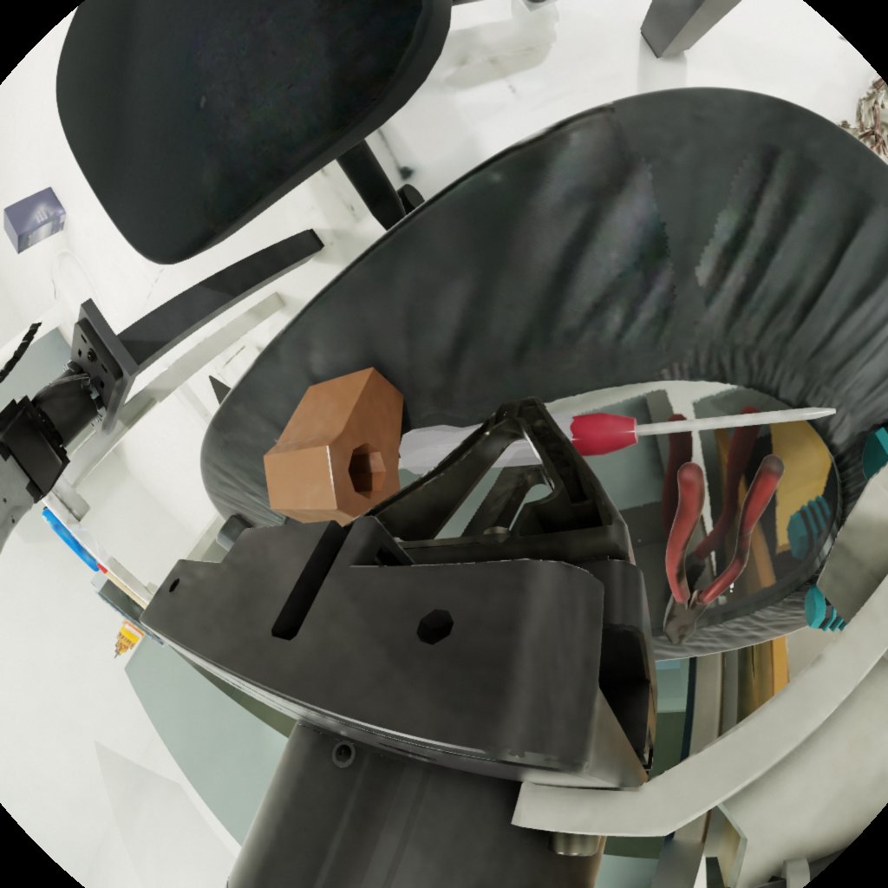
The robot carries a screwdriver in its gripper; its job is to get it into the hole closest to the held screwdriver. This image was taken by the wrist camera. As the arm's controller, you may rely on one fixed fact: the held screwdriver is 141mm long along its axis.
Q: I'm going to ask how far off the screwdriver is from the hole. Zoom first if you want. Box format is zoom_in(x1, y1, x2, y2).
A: zoom_in(310, 240, 640, 570)
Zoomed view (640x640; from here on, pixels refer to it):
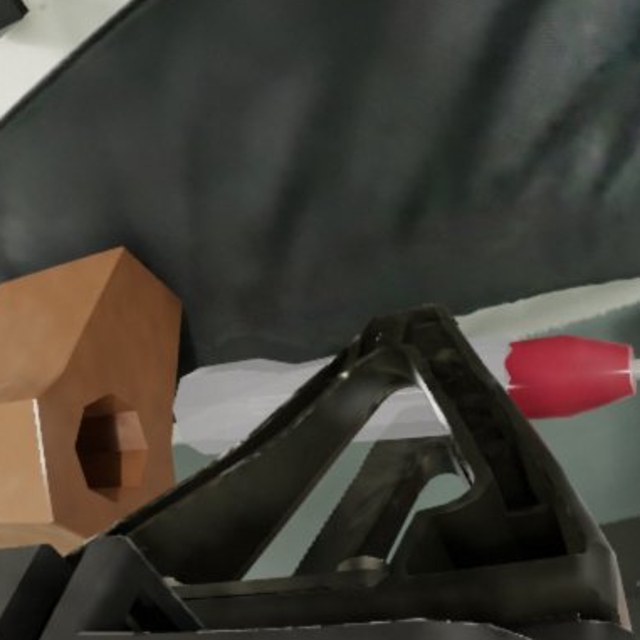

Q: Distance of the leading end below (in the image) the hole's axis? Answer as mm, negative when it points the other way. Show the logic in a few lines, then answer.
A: Leading end at [194, 411], hole at [113, 447]
Gap along the axis ≈ 22.7 mm
Pushed straight in, it lands at [108, 421]
Its miss has a component of 26.5 px toward the top of the picture
Scale that way ≈ 4.72 px/mm
Offset = 26.5 / 4.72 = 5.6 mm
Answer: -5.6

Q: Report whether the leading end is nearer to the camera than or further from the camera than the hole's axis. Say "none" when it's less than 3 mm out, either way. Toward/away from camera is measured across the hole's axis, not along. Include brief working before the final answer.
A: Leading end at [194, 411], hole at [113, 447]
Gap along the axis ≈ 22.7 mm
Pushed straight in, it lands at [108, 421]
Its miss has a component of 2.3 px nearer to the camera
Scale that way ≈ 3.1 px/mm
Offset = 2.3 / 3.1 = 0.7 mm
Answer: none

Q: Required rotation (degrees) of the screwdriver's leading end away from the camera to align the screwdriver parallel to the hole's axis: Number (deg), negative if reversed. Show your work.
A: Leading end at [194, 411]
50 mm back along its center line: [433, 389]
If it were straight, that would be at [443, 380]
The difference has a component of 9.3 px nearer to the camera
At about 1.76 px/mm, that's 9.3 / 1.76 = 5.3 mm
Its tail end leans asin(5.3 / 50) = 6° that way, so its leading end points further from the camera
Answer: -6

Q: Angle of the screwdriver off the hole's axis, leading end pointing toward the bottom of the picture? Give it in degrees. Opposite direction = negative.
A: -1

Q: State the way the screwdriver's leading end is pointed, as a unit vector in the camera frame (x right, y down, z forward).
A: [-0.80, 0.08, 0.59]

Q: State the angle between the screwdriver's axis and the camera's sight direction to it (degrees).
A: 49 deg

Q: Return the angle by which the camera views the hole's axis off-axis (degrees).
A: 49 deg

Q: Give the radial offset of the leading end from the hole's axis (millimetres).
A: 5.7 mm
